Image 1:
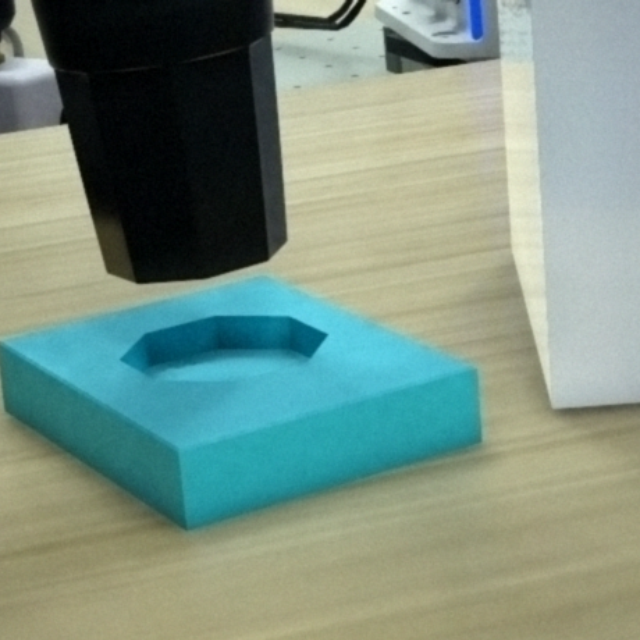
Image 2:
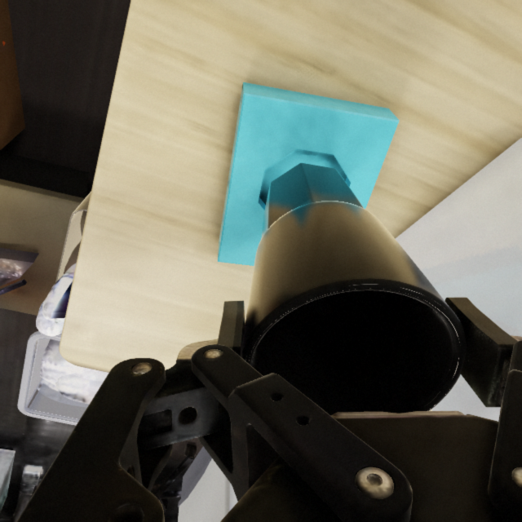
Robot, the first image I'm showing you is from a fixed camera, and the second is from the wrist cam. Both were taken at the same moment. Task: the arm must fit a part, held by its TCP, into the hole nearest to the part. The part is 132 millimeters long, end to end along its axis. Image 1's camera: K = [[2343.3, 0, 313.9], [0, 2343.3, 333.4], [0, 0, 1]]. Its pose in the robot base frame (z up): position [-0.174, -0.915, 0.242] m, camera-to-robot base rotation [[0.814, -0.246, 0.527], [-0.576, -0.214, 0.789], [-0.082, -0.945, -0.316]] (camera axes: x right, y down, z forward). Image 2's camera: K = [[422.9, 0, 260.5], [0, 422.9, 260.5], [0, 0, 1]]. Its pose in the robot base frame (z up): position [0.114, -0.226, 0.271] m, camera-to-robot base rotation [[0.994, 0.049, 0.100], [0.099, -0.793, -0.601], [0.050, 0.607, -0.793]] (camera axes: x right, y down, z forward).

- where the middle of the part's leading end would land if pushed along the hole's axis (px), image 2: [302, 183]
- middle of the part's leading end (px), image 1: [197, 258]
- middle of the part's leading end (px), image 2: [307, 204]
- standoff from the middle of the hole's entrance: 26.8 mm
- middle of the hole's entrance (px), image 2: [304, 192]
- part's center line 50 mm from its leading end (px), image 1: [169, 90]
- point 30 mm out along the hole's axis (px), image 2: [310, 216]
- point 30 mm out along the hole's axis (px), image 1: [214, 249]
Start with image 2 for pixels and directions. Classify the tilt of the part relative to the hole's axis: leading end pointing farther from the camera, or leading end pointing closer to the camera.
farther
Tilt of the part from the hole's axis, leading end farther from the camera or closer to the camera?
farther
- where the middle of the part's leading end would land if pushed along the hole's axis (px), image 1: [206, 344]
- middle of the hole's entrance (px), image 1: [224, 347]
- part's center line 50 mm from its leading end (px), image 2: [319, 248]
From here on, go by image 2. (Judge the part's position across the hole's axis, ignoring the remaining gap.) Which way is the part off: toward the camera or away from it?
Toward the camera, 6.6 mm.
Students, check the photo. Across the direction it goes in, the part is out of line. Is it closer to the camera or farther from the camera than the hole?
Closer
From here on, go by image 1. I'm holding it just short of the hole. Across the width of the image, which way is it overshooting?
To the left.
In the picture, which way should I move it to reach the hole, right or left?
right
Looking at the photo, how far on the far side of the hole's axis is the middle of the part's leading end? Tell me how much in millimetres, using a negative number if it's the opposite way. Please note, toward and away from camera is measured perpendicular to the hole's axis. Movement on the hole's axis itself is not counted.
+4.2
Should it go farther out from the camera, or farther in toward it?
Farther in toward the camera, 4.2 mm.
